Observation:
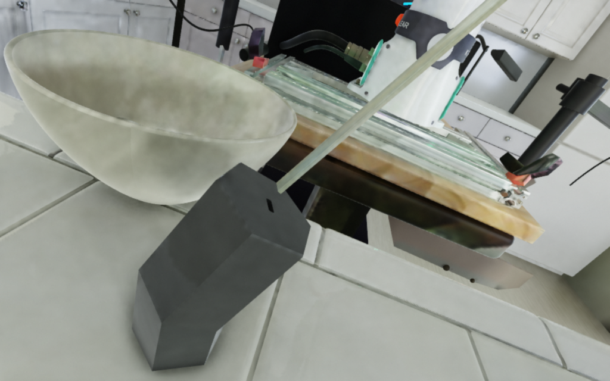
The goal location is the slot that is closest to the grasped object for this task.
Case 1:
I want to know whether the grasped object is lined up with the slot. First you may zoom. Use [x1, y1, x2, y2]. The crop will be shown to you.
[240, 100, 360, 220]
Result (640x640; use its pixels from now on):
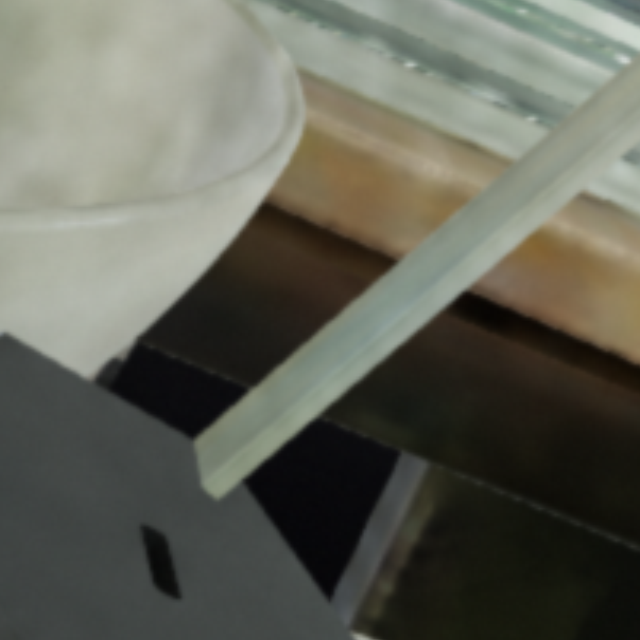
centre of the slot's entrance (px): (160, 560)
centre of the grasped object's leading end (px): (206, 469)
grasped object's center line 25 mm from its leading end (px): (574, 152)
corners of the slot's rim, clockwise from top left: (139, 521), (165, 535), (182, 601), (154, 588)
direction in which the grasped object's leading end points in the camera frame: [-0.74, 0.62, 0.26]
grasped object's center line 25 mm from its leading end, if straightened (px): (545, 124)
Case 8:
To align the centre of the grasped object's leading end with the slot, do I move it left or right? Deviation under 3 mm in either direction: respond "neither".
neither
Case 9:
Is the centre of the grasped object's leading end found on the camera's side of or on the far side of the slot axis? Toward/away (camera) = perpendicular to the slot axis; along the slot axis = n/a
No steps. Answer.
camera's side
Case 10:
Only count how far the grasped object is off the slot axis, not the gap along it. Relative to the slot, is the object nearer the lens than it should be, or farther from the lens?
Nearer
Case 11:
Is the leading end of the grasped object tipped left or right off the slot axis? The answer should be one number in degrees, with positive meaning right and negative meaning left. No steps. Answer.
-4
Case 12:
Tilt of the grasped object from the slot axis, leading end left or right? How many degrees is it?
left, 4 deg
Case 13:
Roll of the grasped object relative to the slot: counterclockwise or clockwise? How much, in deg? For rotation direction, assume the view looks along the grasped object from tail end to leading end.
clockwise, 8 deg
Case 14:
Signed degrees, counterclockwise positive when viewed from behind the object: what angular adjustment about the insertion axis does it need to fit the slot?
+8
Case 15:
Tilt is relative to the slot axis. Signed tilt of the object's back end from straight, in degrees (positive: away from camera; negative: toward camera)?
+4°
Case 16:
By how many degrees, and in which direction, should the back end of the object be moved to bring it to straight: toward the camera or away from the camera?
4°, toward the camera
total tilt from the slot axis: 6 deg
